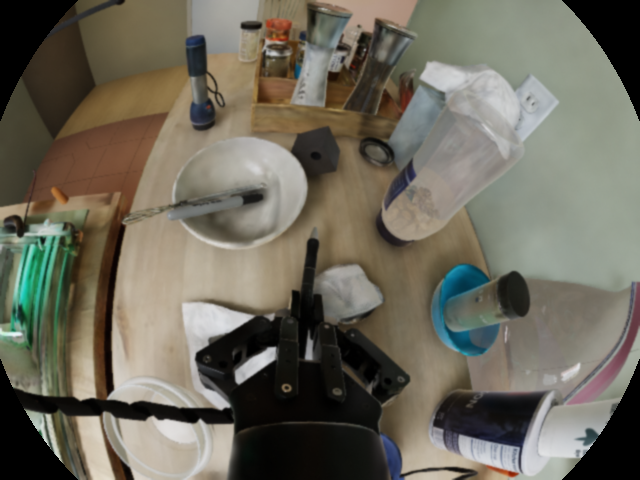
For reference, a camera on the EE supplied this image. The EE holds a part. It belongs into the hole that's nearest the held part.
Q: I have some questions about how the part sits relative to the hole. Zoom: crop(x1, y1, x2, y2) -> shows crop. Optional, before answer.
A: crop(240, 110, 400, 270)
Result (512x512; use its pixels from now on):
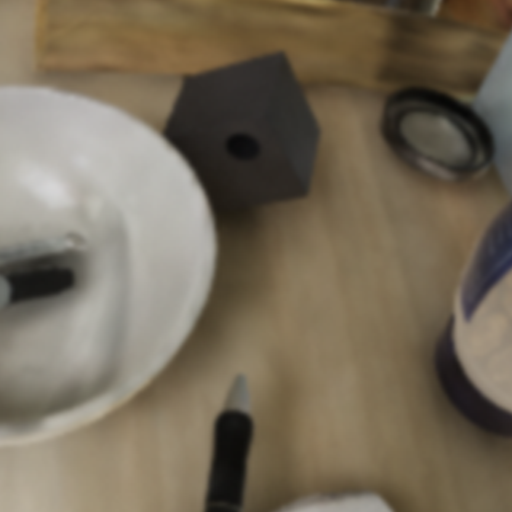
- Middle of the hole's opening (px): (243, 147)
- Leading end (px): (241, 375)
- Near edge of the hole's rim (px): (245, 134)
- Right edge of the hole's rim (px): (260, 151)
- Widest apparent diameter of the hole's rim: 36 px
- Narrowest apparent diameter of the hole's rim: 26 px
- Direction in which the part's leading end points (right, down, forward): [0.11, -0.87, 0.47]
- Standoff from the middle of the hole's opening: 96 mm
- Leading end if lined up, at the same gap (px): (184, 354)
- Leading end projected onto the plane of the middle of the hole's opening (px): (287, 166)

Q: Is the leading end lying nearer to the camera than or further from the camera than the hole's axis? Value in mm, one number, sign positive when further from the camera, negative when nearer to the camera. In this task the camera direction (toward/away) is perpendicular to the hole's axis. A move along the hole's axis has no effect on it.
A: 4

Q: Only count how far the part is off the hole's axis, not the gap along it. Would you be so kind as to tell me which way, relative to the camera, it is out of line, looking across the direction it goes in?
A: Away from the camera
